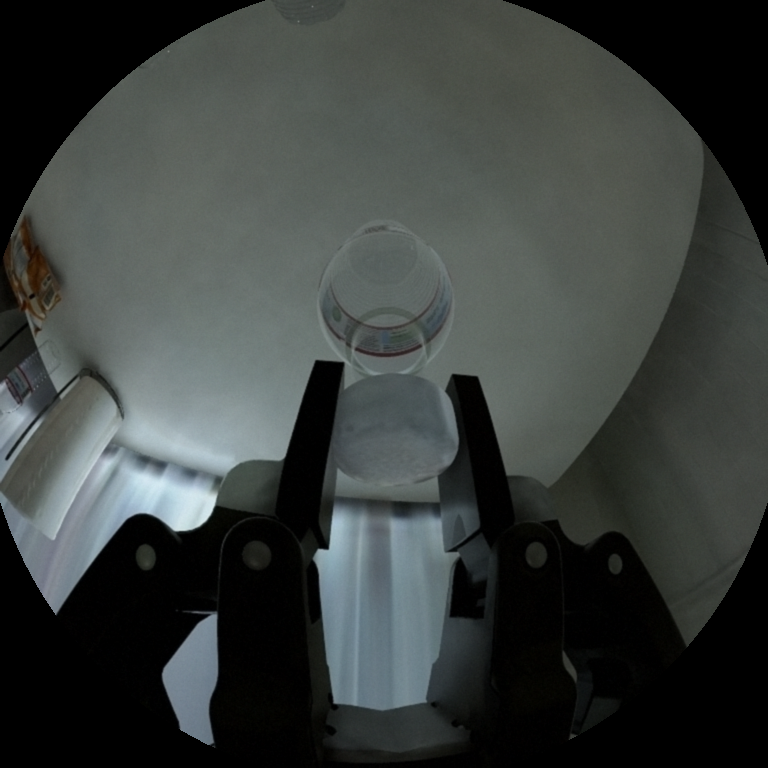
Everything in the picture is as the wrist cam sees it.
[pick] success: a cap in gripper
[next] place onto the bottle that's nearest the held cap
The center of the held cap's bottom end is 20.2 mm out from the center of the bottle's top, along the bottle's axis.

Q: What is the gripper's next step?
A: Tilt the cap's rear end 5° toward the camera, pivoting on its leading end. Shift the cap 0.002 m toward the camera. Then slide it straight on.
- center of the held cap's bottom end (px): (393, 418)
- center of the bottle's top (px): (389, 365)
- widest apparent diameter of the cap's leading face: 120 px
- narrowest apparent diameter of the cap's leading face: 80 px
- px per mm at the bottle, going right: 3.5
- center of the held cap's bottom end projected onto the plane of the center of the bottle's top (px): (390, 370)
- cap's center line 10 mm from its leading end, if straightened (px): (394, 451)
